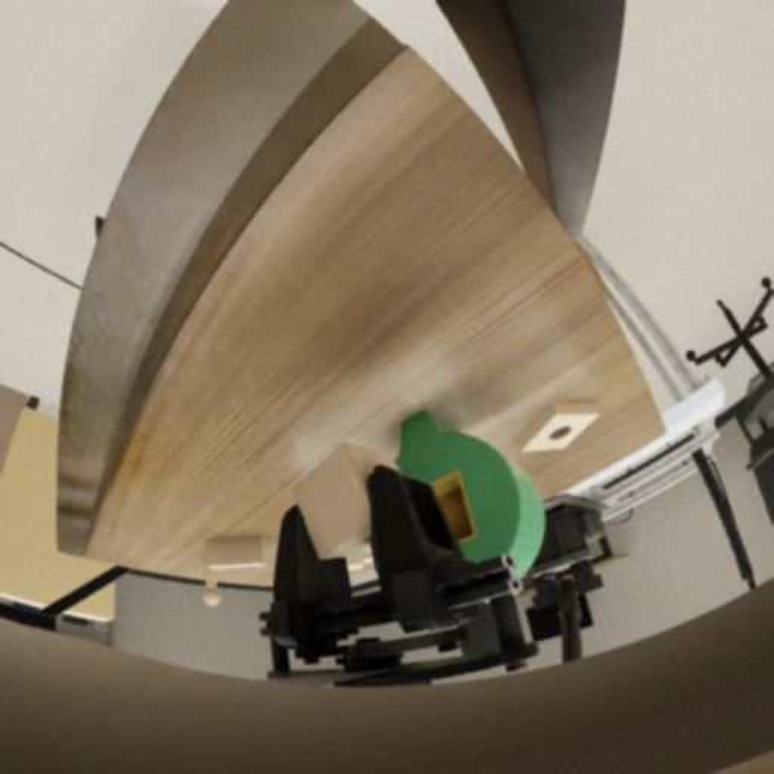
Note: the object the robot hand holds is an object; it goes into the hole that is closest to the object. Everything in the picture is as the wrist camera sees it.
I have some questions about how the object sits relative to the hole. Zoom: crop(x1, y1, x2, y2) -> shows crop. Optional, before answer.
crop(270, 410, 510, 650)
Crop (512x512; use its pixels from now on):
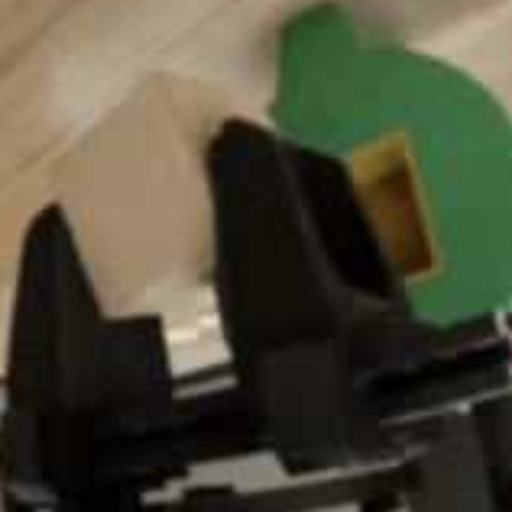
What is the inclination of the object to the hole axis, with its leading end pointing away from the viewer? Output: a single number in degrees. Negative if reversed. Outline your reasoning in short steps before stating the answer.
Leading end at x=235, y=202
20 mm back along its center line: x=165, y=199
If it were straight, that would be at x=161, y=181
The difference has a component of 7.8 px toward the viewer
At about 4.23 px/mm, that's 7.8 / 4.23 = 1.8 mm
Its rear end leans asin(1.8 / 20) = 5° that way, so its leading end points away from the viewer
Answer: 5
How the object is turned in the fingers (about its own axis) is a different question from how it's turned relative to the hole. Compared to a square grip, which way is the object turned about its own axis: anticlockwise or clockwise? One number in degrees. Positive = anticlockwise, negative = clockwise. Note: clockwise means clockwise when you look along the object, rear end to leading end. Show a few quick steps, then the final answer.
Across its leading end, its midline runs from x=202, y=138 to x=270, y=269
Square in the fingers, that would run from x=215, y=130 to x=255, y=276
So it's rolled about 14° anticlockwise
Answer: 14
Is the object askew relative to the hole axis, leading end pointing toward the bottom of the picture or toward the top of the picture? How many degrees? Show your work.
Leading end at x=235, y=202
20 mm back along its center line: x=165, y=199
If it were straight, that would be at x=161, y=181
The difference has a component of 16.5 px toward the bottom of the picture
At about 5.86 px/mm, that's 16.5 / 5.86 = 2.8 mm
Its rear end leans asin(2.8 / 20) = 8° that way, so its leading end points toward the top of the picture
Answer: up, 8°
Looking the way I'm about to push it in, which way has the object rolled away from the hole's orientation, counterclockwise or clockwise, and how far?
Counterclockwise, 13°.
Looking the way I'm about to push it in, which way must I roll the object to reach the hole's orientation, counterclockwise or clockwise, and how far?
Clockwise, 13°.
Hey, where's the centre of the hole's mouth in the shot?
x=355, y=225
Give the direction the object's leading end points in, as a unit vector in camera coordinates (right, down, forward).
[0.57, 0.26, 0.78]
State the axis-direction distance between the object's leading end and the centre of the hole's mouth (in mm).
40.4 mm
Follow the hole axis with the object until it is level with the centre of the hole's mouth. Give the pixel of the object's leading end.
x=347, y=231
